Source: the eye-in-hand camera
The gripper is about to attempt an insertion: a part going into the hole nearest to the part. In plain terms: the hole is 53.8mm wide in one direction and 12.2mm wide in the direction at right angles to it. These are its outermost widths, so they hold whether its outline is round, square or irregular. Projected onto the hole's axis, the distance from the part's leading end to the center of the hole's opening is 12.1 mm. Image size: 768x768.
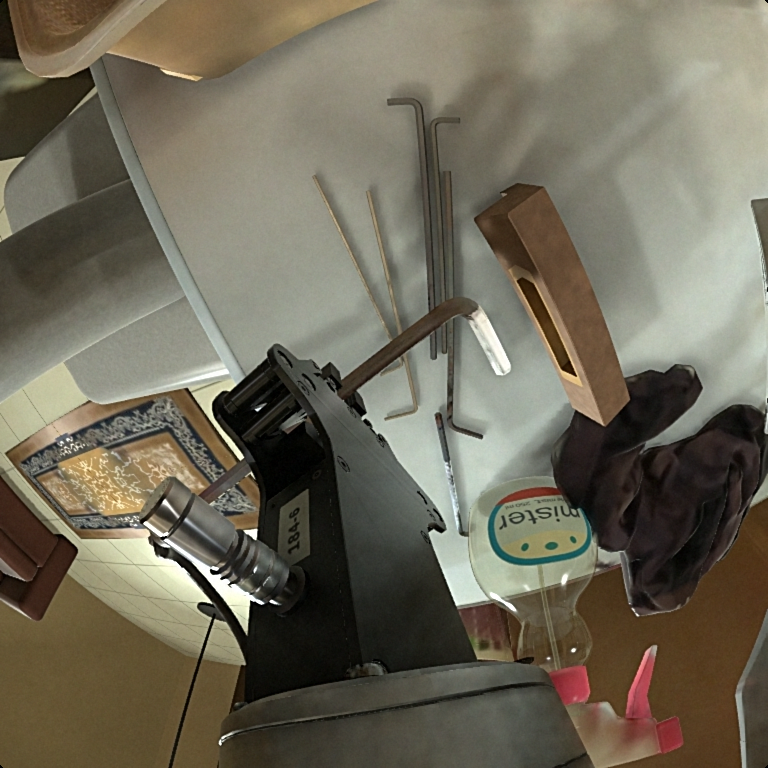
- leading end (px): (492, 326)
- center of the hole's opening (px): (548, 328)
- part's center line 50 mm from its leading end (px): (409, 389)
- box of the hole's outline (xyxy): [517, 277, 576, 376]
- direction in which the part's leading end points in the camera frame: [0.79, -0.60, -0.11]
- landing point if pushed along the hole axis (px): (510, 311)

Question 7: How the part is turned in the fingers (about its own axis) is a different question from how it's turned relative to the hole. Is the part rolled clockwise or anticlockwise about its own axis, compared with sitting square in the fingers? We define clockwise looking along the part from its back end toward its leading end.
clockwise

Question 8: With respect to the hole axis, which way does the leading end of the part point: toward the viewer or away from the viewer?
toward

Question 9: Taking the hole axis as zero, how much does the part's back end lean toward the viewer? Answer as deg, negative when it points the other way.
-6

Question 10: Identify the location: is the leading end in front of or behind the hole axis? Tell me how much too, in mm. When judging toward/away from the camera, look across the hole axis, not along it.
behind, 20.7 mm

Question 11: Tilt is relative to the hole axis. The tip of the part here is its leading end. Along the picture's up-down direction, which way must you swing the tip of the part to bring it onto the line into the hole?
Upward
